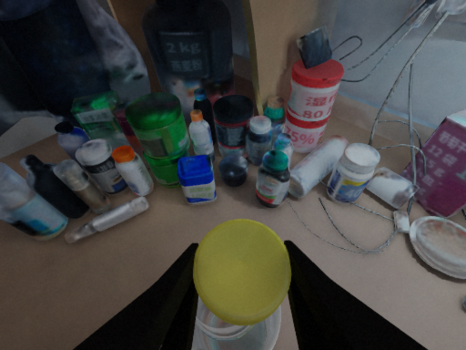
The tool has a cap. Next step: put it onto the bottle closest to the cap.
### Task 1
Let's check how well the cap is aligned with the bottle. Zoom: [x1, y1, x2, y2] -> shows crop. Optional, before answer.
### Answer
[90, 120, 320, 350]
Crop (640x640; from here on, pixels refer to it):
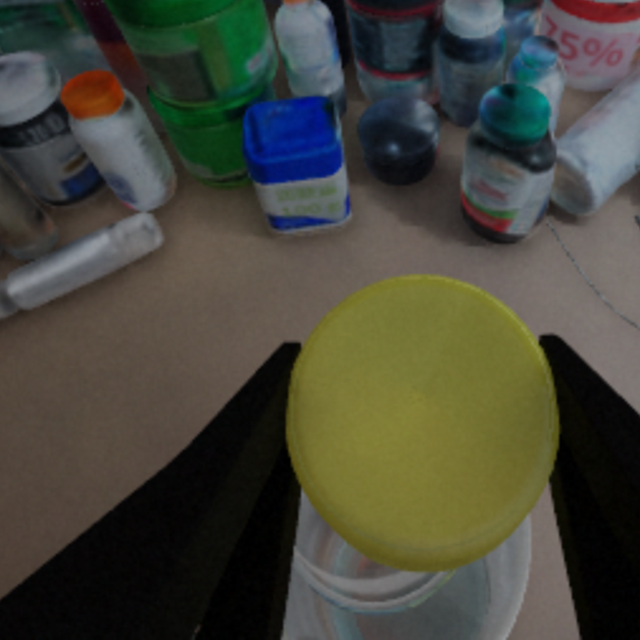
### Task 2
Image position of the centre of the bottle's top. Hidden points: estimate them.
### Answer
(366, 456)
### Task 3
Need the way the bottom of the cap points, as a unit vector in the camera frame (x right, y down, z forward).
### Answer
[0.04, 0.61, 0.79]
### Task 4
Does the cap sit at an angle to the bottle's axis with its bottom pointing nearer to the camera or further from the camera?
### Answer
Further
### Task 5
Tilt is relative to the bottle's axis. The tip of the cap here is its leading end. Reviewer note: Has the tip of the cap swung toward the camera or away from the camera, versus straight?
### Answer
The tip has swung 3° away from the camera.
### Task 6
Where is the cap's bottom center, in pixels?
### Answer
(422, 426)
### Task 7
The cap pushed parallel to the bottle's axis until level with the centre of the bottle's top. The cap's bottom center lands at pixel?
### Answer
(423, 440)
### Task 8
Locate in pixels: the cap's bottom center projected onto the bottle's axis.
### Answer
(361, 443)
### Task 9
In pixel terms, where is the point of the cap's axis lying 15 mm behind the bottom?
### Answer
(421, 401)
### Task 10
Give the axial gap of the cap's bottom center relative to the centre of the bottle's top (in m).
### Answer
0.008 m
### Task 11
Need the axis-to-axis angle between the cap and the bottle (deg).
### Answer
3 degrees
